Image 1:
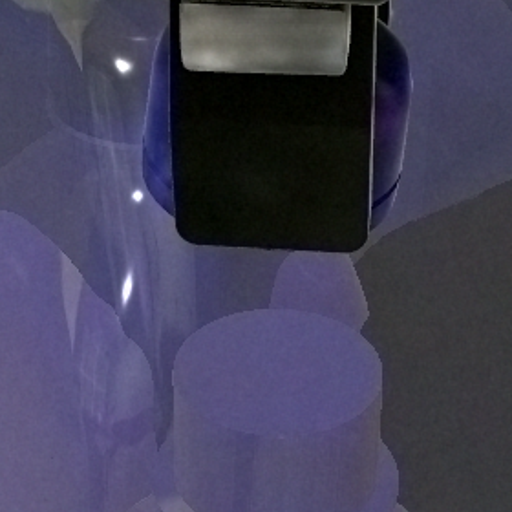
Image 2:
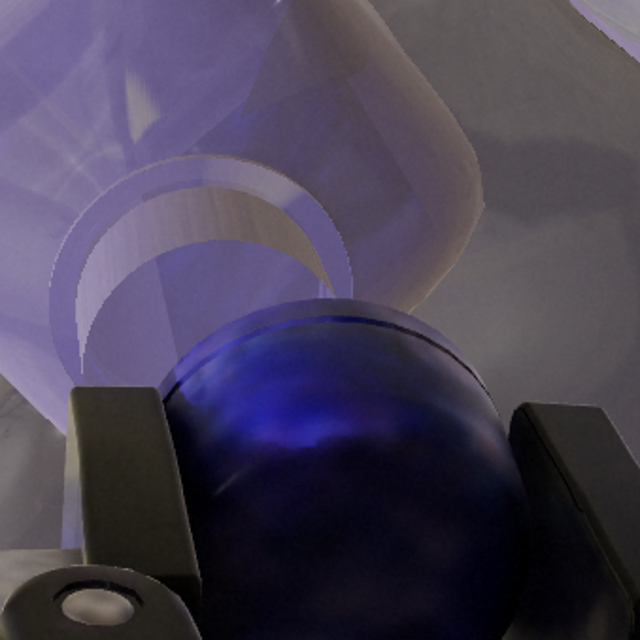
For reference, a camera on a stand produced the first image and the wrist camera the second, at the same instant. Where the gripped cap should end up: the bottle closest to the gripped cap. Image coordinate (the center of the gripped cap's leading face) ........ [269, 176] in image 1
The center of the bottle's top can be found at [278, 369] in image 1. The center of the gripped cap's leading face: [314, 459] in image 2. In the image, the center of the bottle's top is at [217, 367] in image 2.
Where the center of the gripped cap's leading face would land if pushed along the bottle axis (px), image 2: [275, 347]
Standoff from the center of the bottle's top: 24.6 mm
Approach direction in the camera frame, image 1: [-0.04, 0.84, 0.54]
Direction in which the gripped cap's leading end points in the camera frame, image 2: [0.03, -0.52, 0.85]
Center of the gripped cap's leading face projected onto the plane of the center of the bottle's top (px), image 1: [264, 342]
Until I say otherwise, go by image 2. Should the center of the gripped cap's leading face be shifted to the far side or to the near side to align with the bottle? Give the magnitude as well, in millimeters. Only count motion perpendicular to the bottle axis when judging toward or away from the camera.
Far side, 0.2 mm
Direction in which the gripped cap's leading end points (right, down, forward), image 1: [-0.13, 0.82, 0.56]
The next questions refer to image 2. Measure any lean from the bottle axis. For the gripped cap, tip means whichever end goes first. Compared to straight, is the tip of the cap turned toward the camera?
Yes
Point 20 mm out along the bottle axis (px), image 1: [282, 234]
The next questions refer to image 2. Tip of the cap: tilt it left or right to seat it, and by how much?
Left by 3°
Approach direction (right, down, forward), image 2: [0.01, -0.44, 0.90]
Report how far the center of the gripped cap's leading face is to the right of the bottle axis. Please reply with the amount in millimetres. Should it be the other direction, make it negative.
5.9
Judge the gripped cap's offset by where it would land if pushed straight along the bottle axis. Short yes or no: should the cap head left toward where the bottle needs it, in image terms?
Yes
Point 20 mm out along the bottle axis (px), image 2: [241, 457]
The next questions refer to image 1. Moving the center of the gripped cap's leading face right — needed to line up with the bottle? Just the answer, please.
Yes
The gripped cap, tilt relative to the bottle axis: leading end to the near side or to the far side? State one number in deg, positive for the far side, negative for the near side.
2
